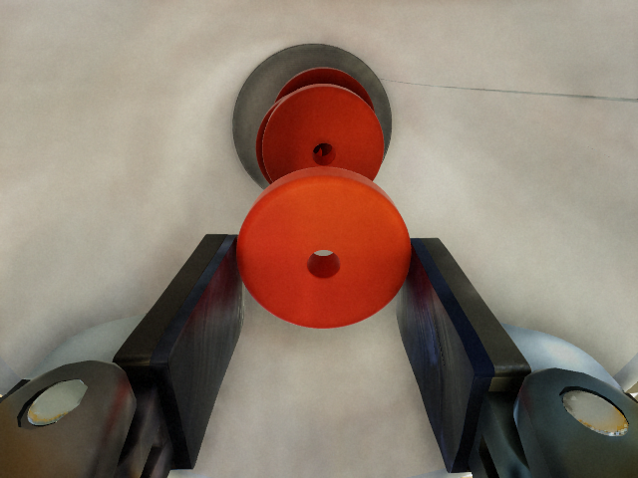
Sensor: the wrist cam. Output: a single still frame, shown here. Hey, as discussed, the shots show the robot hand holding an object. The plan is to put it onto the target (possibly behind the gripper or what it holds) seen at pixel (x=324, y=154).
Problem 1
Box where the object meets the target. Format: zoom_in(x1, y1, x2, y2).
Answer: zoom_in(110, 0, 480, 370)
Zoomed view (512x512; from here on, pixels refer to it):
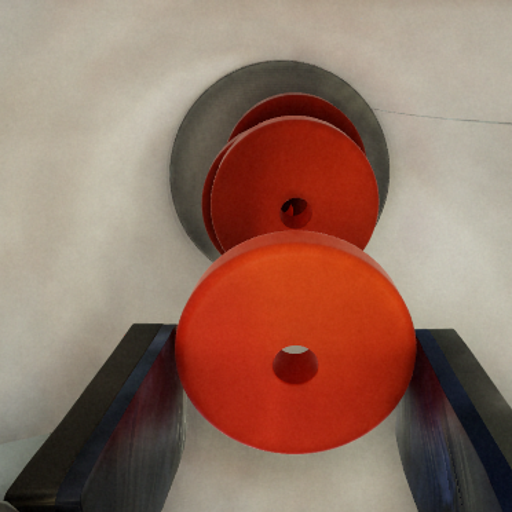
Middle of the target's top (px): (296, 213)
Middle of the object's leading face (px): (294, 335)
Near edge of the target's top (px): (282, 122)
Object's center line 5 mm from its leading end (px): (295, 350)
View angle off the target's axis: 18°
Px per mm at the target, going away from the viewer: 4.5
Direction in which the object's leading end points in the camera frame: [0.00, -0.45, 0.89]
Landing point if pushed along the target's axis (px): (286, 262)
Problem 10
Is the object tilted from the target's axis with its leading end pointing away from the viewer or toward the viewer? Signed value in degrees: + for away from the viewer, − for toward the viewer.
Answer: 5
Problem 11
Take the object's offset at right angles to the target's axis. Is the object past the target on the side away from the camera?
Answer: Yes
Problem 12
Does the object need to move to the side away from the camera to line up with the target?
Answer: No
